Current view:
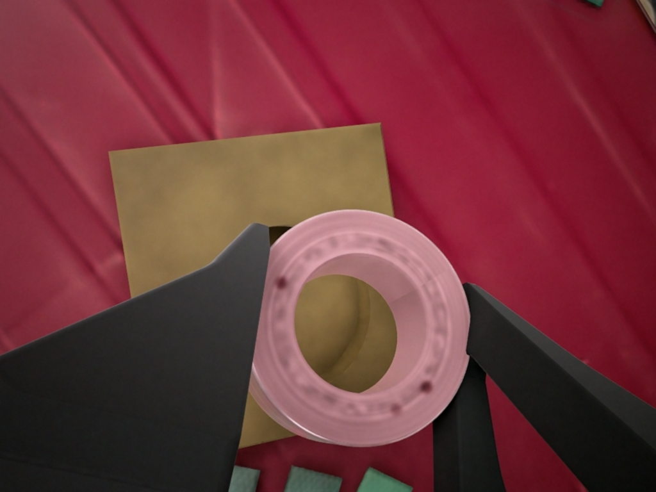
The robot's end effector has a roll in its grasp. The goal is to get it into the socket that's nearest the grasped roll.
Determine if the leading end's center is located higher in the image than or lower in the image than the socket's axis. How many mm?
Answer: 1.7 mm lower
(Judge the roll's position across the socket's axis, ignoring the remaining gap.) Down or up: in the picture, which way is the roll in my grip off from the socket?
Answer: down
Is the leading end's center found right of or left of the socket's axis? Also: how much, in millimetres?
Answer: 3.3 mm right
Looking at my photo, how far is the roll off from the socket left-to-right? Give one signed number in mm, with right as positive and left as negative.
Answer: +3.3 mm
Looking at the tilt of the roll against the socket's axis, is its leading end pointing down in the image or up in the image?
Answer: down
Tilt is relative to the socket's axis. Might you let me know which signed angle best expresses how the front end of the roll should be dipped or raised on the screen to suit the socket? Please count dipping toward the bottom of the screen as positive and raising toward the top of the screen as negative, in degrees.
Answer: -14°
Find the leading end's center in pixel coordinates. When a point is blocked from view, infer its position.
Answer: [338, 334]
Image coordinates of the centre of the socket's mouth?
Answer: [288, 310]
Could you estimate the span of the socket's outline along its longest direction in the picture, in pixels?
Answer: 173
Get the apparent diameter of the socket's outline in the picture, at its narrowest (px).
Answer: 167
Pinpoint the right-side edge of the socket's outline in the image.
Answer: [370, 308]
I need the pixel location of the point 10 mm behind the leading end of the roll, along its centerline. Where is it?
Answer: [352, 327]
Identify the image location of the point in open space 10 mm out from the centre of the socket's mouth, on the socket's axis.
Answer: [297, 314]
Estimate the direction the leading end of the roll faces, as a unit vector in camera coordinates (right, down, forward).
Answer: [-0.24, 0.25, 0.94]
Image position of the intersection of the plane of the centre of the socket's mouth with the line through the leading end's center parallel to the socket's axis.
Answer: [302, 317]
